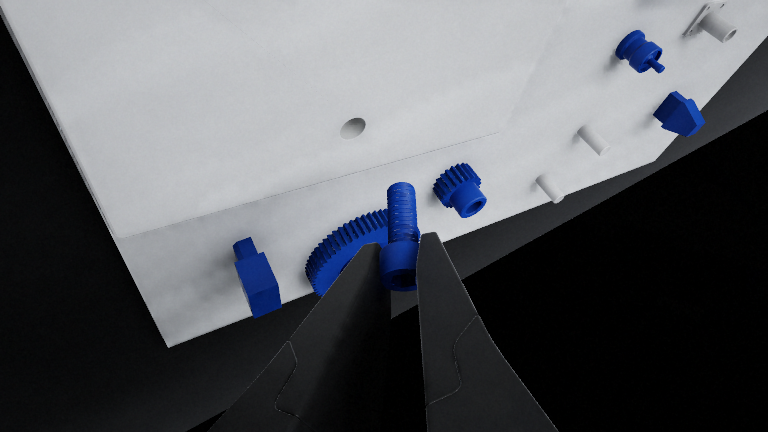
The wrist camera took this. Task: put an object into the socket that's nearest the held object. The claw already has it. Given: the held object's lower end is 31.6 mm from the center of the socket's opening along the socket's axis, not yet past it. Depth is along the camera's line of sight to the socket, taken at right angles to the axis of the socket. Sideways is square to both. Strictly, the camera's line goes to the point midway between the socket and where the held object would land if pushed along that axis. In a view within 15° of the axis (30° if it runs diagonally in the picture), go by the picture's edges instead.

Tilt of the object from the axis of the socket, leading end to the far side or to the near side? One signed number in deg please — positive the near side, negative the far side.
-13
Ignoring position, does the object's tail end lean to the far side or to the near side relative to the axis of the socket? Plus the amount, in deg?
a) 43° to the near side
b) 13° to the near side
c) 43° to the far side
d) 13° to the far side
b
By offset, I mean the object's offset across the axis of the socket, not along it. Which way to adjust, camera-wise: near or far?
Far.
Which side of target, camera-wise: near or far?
Near.
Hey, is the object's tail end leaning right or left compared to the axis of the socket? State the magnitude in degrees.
25° left
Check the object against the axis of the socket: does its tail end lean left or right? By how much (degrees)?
25° left
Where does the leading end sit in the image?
[401, 191]
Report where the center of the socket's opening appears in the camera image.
[353, 129]
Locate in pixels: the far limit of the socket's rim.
[357, 136]
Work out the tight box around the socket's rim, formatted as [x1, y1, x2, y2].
[340, 118, 365, 139]
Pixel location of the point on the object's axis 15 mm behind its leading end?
[403, 235]
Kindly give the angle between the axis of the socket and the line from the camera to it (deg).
51
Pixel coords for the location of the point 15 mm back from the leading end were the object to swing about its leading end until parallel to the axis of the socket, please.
[428, 231]
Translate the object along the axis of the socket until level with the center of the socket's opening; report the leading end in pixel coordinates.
[351, 118]
